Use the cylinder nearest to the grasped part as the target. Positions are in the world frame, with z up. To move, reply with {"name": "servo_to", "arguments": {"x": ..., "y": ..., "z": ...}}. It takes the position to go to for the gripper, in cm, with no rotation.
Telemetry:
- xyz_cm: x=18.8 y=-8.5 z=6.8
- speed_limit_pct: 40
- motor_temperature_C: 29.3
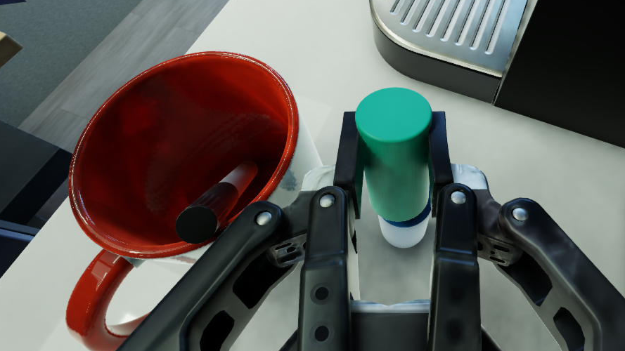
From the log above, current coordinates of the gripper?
x=18.8 y=-8.5 z=6.8
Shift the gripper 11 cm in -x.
{"name": "servo_to", "arguments": {"x": 7.8, "y": -8.5, "z": 6.8}}
